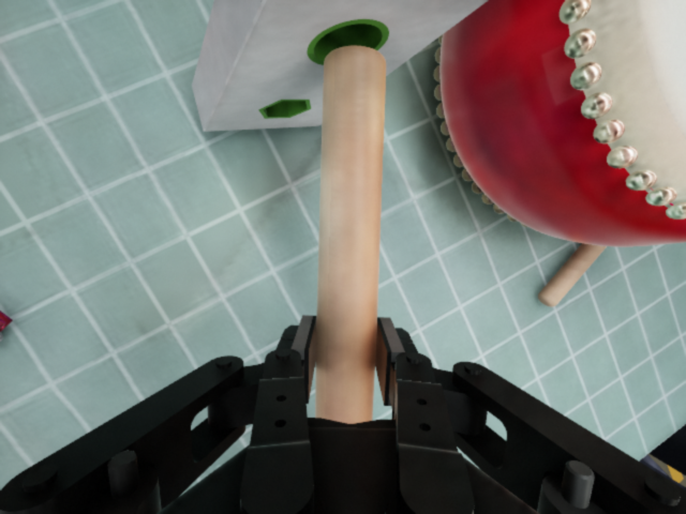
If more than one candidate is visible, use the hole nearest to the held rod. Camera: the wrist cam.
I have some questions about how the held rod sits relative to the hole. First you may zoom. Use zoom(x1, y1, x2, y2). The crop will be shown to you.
zoom(190, 0, 550, 360)
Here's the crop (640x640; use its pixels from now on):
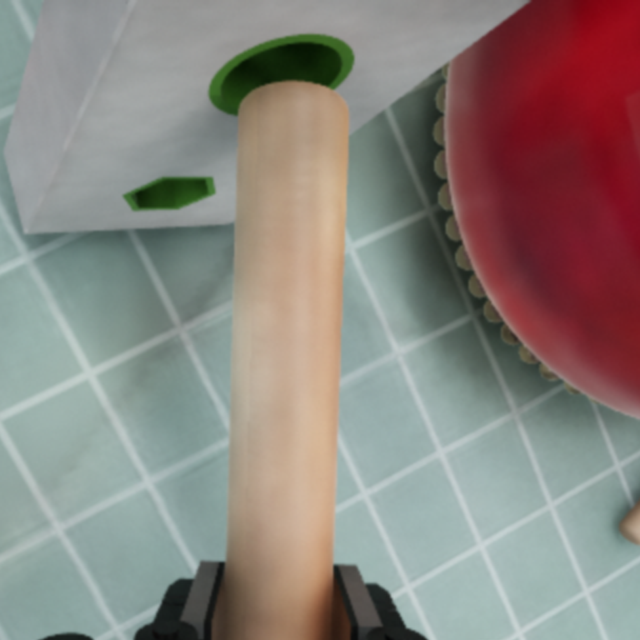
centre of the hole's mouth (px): [280, 80]
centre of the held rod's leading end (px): [294, 100]
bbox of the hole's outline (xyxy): [220, 42, 342, 111]
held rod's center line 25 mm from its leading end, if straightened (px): [315, 215]
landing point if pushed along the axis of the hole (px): [290, 81]
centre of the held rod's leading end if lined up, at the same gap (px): [284, 99]
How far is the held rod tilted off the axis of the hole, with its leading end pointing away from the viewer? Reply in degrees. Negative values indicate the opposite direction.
-1
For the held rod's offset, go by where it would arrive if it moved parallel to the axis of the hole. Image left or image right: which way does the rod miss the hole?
Image right
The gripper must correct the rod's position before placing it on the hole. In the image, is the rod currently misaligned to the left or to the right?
To the right
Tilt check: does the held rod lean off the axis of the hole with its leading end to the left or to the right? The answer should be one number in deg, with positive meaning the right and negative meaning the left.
13
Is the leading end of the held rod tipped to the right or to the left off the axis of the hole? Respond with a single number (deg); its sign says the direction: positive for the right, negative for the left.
13
